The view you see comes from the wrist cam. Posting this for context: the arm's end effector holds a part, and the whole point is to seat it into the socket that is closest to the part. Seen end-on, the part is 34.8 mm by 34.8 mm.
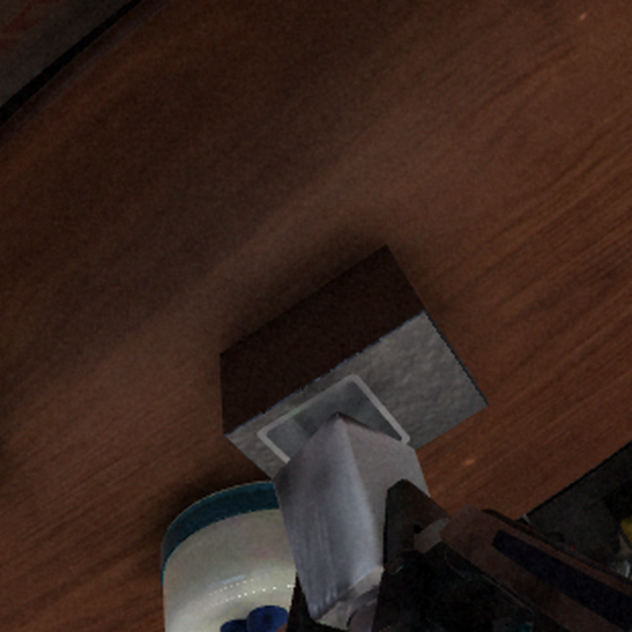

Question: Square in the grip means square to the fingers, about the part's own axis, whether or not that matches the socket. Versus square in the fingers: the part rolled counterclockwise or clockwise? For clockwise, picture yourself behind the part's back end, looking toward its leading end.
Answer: counterclockwise

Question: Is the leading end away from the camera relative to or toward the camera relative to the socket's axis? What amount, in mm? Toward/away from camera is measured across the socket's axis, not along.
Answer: toward, 12 mm

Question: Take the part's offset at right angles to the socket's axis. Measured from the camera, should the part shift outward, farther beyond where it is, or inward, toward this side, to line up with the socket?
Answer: Outward

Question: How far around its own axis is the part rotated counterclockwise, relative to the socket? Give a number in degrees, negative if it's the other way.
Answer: +19

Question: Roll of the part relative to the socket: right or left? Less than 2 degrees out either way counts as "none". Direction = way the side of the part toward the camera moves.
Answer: left
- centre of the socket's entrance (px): x=335, y=437
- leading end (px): x=343, y=463
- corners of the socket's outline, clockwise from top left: x=263, y=433, x=352, y=379, x=404, y=439, x=321, y=488
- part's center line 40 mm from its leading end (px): x=371, y=558
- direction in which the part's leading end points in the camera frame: [-0.17, -0.40, 0.90]
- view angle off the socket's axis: 43 degrees
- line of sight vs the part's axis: 45 degrees
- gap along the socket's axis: 26 mm
